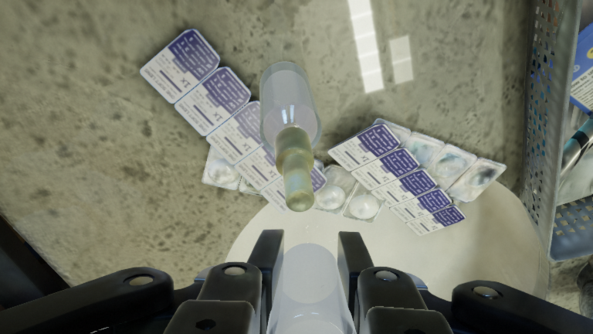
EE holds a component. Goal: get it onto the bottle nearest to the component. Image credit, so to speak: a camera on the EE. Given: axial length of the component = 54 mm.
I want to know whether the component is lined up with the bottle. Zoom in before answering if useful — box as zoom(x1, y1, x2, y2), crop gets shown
zoom(220, 114, 440, 334)
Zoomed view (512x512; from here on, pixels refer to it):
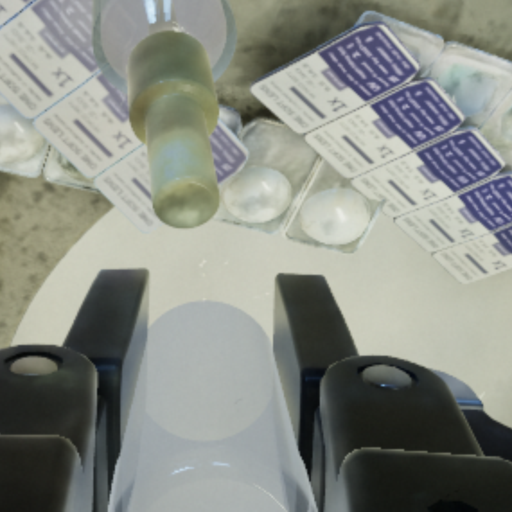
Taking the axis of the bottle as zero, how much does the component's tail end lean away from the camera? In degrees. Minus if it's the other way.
-32
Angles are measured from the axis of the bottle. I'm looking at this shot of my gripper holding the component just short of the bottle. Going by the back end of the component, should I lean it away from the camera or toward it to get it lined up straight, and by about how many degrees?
Away from the camera, 32°
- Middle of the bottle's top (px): (187, 205)
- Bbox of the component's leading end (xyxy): [133, 301, 276, 440]
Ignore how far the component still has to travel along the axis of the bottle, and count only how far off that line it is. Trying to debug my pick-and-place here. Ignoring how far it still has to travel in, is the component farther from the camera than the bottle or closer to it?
Farther
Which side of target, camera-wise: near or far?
Far.
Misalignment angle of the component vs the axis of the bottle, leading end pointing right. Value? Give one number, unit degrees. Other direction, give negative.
1
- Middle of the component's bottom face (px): (204, 370)
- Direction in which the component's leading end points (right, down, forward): [0.02, -0.03, 1.00]
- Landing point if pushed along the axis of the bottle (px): (187, 228)
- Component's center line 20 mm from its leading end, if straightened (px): (219, 491)
